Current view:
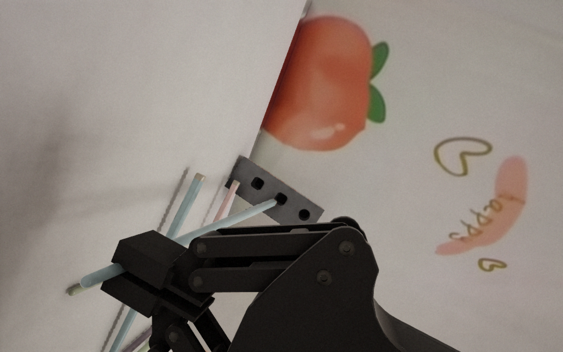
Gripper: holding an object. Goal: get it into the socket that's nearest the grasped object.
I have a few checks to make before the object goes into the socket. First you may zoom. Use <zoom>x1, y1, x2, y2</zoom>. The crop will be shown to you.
<zoom>220, 160, 320, 260</zoom>
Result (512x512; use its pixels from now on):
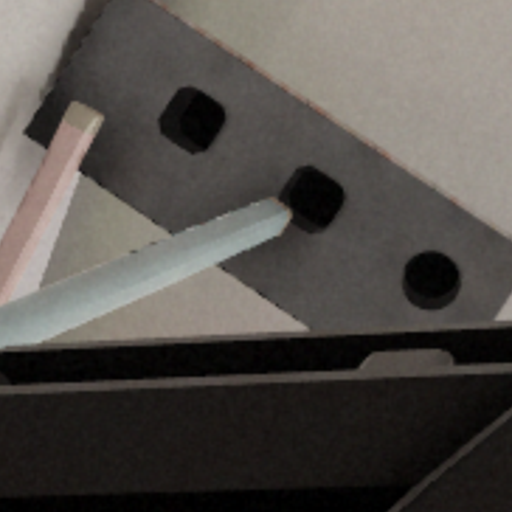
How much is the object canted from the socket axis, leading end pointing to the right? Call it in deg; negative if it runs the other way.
6.3
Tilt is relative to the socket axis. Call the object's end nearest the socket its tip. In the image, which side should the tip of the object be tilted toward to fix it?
Left
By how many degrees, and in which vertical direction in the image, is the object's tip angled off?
2.3° up
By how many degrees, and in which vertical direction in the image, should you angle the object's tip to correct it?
2.3° down
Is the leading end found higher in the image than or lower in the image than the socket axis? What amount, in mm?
lower, 3.1 mm
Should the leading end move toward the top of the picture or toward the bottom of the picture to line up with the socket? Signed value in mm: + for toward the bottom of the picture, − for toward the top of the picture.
-3.1
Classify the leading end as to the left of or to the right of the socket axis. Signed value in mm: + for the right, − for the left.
-7.1
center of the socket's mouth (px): (310, 199)
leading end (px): (273, 215)
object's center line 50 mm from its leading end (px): (212, 242)
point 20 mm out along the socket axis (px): (301, 204)
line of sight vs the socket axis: 5.6°
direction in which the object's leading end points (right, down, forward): [0.19, -0.01, 0.98]
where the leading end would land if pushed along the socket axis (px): (277, 214)
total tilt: 6.7°
